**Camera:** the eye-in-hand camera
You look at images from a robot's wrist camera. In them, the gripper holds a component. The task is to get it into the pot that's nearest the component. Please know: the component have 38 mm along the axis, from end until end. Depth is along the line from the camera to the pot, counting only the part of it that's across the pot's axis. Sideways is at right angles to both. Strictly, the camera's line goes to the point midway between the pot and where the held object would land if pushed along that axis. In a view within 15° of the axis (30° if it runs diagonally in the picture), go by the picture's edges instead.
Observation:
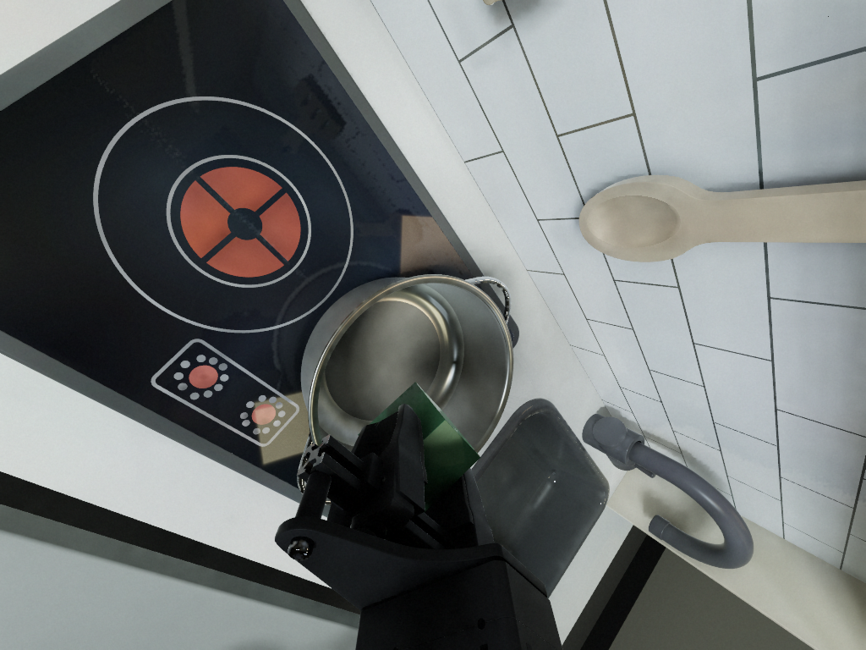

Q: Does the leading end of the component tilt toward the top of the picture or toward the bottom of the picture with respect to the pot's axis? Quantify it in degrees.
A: 8° up
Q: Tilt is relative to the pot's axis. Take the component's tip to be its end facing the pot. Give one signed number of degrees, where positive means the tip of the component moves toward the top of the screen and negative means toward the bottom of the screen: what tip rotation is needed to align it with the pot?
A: -8
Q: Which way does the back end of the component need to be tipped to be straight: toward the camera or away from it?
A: The back end needs to be tipped away from the camera.
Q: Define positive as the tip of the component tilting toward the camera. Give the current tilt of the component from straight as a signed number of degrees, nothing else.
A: -8
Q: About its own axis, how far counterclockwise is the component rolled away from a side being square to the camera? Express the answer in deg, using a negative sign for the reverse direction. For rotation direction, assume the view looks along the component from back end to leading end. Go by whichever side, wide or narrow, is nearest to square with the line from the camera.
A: 14
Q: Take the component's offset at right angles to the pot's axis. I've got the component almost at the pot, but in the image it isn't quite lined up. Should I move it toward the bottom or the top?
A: top
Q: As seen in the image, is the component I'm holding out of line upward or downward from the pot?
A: downward
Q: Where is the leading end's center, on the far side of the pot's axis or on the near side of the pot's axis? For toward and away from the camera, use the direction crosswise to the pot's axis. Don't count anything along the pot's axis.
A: near side
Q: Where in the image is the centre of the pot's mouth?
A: (428,391)
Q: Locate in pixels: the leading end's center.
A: (403,424)
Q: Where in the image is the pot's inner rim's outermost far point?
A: (483,440)
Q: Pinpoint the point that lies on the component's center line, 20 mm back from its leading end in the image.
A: (416,446)
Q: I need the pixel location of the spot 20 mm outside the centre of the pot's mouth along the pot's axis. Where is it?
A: (450,407)
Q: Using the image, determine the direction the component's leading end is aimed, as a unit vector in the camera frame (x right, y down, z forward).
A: [-0.35, -0.23, 0.91]
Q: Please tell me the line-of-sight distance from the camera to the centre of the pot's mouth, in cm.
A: 18.6 cm
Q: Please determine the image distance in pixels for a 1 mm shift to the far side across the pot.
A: 1.5
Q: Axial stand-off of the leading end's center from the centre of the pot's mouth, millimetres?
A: 6.2 mm
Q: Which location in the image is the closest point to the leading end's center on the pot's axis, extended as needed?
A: (435,396)
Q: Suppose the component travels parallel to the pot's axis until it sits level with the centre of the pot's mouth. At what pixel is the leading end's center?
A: (398,418)
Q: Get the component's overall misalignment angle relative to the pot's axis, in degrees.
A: 12
